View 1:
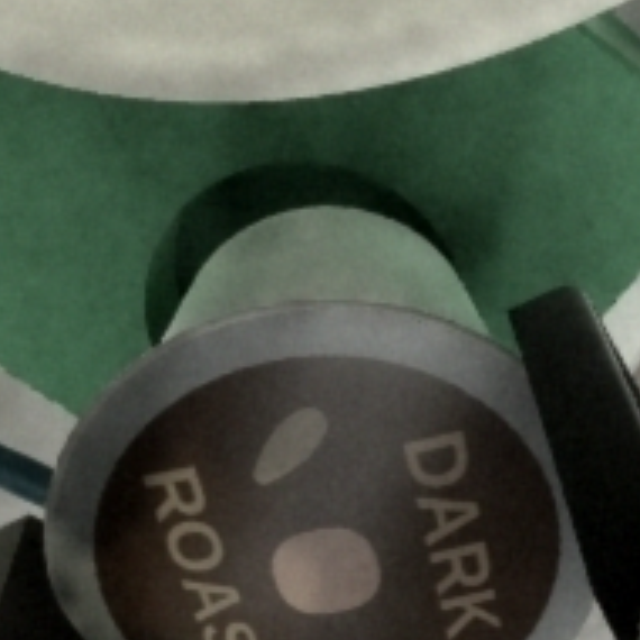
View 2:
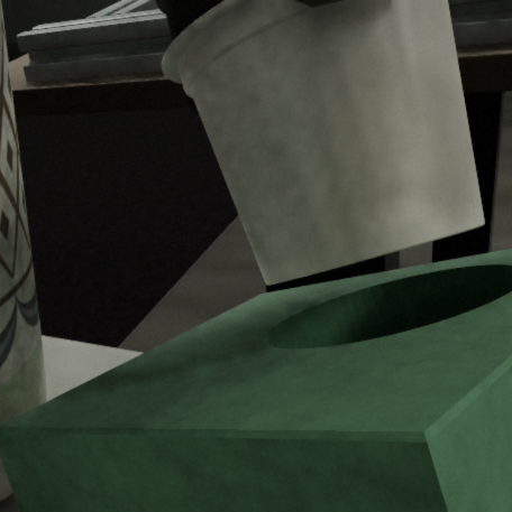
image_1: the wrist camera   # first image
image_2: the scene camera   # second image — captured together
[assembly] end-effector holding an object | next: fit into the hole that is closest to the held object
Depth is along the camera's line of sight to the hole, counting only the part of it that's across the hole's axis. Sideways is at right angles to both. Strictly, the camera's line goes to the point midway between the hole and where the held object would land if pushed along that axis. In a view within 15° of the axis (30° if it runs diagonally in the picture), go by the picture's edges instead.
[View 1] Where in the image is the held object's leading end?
(326, 347)

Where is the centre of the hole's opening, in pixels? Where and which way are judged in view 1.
(301, 319)

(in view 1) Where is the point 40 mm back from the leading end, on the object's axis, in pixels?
(325, 538)

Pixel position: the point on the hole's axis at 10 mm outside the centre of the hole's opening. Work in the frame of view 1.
(289, 351)

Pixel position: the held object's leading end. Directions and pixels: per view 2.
(369, 256)

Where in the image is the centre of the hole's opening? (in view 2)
(386, 305)

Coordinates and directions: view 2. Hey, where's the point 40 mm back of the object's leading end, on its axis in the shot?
(307, 39)

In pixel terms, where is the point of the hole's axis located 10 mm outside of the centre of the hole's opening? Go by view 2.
(369, 250)

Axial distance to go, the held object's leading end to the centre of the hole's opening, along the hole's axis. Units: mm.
8.3 mm

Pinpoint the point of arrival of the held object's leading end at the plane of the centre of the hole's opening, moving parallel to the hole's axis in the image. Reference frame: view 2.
(383, 300)

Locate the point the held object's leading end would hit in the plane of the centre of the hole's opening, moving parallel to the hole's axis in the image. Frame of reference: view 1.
(334, 319)

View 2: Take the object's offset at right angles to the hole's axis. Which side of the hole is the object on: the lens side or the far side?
the far side

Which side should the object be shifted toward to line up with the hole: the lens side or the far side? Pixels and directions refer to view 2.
the lens side

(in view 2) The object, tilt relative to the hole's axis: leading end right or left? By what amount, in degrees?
left, 0.6 deg

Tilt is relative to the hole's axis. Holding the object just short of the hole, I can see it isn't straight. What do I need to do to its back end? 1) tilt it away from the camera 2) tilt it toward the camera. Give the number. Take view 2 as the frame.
2

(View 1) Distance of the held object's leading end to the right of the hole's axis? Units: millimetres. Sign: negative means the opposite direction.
4.1

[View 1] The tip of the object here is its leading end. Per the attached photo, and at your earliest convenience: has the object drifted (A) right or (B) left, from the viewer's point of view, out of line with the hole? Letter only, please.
A
